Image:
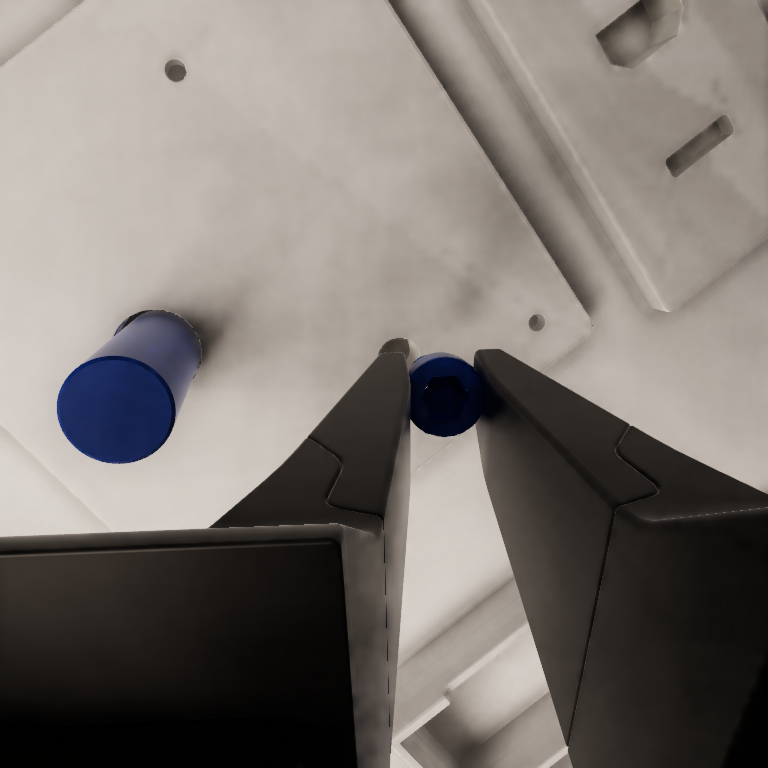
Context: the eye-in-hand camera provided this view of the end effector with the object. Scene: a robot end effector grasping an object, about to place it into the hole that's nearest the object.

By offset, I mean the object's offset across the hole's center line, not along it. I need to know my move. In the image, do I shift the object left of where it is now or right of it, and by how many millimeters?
Left of it, 3.0 mm

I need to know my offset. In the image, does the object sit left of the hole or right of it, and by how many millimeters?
Right of it, 3.0 mm

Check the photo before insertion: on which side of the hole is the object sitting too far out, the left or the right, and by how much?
The right, 3.0 mm

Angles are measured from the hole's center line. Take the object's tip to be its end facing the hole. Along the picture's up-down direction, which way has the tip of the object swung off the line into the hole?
Downward

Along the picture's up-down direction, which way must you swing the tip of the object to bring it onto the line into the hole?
Upward

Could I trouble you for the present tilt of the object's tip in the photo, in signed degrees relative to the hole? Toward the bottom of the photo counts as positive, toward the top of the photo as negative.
+6°

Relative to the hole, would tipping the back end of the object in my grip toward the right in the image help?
Yes

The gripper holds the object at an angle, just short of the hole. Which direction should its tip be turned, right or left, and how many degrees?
Left, 9 degrees

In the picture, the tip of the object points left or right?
right
